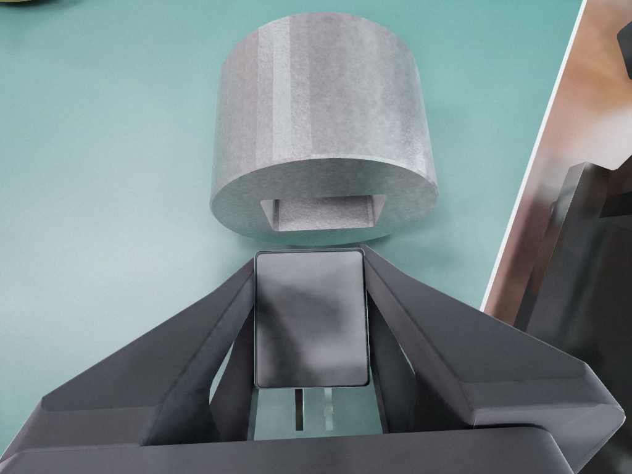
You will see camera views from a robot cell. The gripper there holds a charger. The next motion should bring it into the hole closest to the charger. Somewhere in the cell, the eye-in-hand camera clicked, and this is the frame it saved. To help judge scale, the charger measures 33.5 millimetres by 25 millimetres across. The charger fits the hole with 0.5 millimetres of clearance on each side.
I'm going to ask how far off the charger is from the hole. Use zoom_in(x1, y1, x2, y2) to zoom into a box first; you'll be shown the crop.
zoom_in(210, 124, 560, 474)
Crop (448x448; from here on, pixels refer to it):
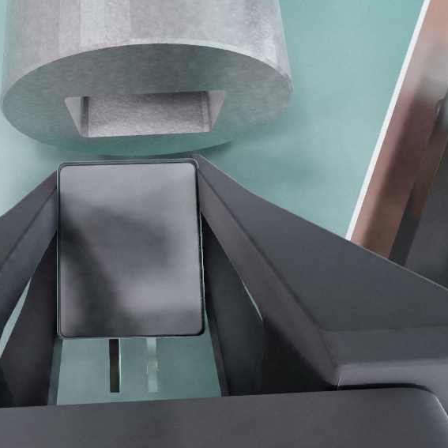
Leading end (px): [128, 164]
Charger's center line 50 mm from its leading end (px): [133, 367]
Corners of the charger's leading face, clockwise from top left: [55, 161], [198, 157], [186, 166], [72, 169]
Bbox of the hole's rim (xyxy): [62, 89, 228, 137]
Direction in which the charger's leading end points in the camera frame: [-0.03, -0.99, 0.14]
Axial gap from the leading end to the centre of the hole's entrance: 7.8 mm
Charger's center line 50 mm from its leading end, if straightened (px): [135, 378]
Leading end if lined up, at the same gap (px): [147, 147]
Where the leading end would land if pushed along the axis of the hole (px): [127, 136]

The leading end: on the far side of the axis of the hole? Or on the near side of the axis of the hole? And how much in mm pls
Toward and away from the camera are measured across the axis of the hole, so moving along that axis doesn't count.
Far side, 13.6 mm

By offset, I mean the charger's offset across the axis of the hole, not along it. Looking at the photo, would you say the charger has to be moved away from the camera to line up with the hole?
No

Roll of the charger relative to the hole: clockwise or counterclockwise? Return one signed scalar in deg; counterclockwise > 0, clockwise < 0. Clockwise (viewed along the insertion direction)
-1

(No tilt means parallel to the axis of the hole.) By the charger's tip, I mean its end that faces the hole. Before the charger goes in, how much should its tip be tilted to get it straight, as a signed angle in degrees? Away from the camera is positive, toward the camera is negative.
+10°

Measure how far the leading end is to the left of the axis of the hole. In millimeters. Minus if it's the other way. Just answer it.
4.8

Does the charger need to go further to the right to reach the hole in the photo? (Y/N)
Y
